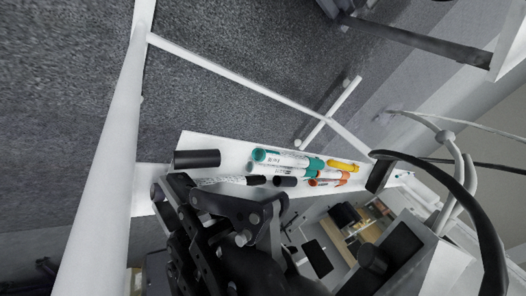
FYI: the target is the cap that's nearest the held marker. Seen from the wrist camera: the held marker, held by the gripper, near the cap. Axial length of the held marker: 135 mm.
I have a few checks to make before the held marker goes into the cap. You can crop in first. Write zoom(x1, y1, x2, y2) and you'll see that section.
zoom(220, 130, 320, 230)
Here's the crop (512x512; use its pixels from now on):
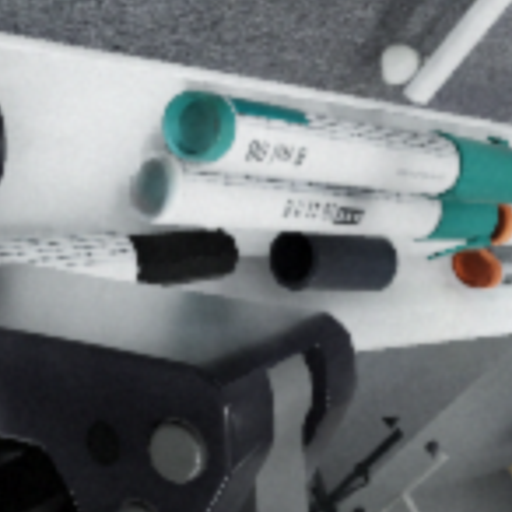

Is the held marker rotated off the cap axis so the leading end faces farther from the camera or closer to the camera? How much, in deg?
3° farther

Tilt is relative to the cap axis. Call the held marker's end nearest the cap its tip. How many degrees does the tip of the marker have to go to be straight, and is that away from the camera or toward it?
3°, toward the camera

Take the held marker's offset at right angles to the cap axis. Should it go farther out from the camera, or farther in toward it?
Farther in toward the camera, 5.0 mm.

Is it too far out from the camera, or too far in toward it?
Too far out from the camera, 5.0 mm.

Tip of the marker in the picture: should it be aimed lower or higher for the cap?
lower

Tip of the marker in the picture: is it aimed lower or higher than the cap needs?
higher

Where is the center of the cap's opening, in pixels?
[294, 256]

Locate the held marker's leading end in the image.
[220, 253]

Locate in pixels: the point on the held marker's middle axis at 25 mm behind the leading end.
[154, 260]

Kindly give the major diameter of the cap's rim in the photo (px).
52

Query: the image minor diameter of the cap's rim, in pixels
39

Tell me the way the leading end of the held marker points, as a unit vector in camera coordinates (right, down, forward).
[0.68, 0.07, 0.73]

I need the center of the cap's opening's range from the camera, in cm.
25.3 cm

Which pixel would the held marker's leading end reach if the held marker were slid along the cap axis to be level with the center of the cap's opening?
[281, 257]

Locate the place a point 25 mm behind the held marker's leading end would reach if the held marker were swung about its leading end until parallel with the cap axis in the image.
[151, 248]

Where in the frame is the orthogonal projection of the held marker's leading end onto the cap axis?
[233, 252]
